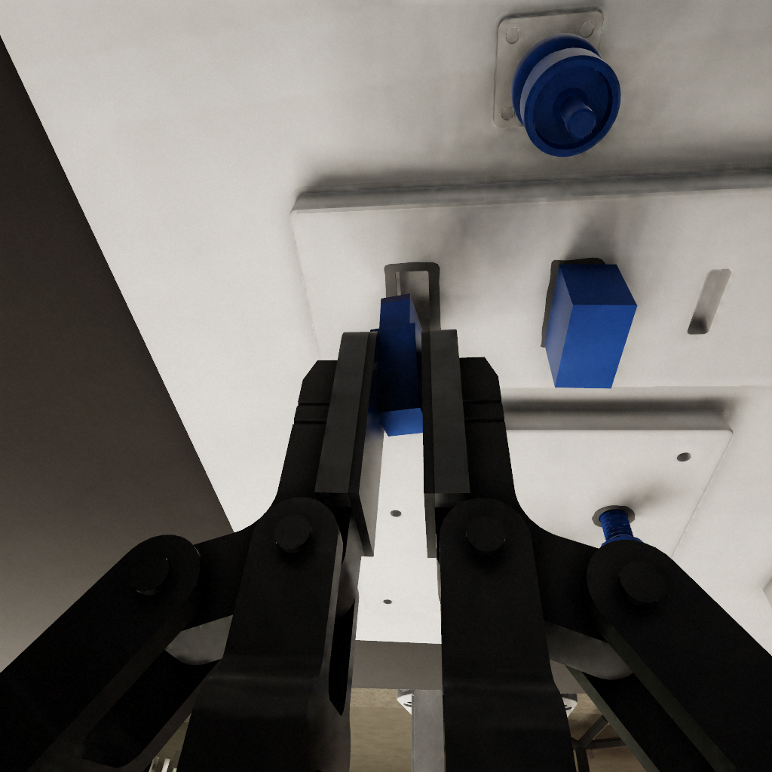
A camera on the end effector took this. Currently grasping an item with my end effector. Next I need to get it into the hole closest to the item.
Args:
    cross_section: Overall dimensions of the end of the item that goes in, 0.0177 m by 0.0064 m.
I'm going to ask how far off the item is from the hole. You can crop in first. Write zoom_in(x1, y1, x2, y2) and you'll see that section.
zoom_in(230, 210, 510, 490)
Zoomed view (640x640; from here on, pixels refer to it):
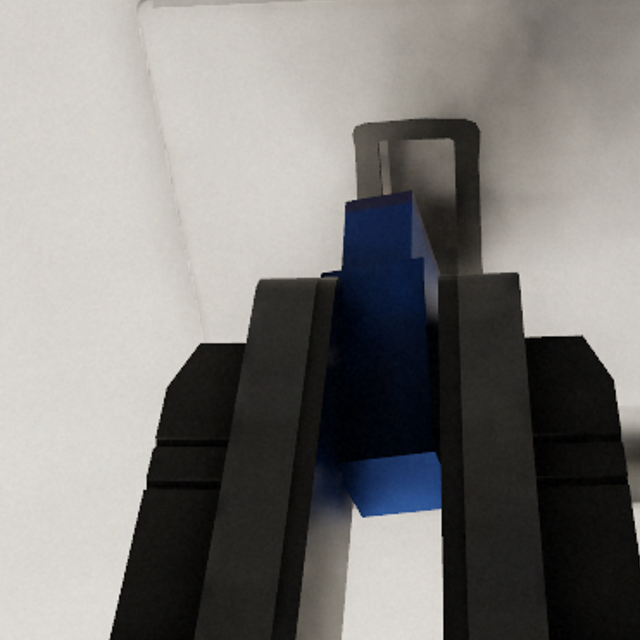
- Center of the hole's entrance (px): [420, 225]
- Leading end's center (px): [401, 258]
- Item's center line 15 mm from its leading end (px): [399, 383]
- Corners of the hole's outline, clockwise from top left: [378, 140], [453, 137], [458, 302], [390, 303]
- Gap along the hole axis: 5.6 mm
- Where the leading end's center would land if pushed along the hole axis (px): [404, 226]
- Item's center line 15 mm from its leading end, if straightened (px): [393, 355]

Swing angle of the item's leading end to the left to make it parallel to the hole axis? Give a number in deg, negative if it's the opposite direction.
-3

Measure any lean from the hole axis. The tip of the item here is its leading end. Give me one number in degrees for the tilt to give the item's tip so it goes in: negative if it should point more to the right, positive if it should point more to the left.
-3°

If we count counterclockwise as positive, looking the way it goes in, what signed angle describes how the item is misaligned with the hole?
10°

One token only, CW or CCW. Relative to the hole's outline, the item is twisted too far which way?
CCW

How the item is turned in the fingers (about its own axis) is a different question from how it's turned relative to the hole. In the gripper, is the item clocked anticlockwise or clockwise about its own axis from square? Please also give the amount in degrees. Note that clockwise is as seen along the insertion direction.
11° anticlockwise

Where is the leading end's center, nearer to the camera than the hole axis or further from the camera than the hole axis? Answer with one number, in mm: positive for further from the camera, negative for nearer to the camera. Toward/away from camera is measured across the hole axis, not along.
0.4

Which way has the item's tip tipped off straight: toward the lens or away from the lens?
Toward the lens, by 14°.

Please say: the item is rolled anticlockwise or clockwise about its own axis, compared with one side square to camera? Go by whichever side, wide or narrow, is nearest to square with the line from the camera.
Anticlockwise
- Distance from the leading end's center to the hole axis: 1.6 mm
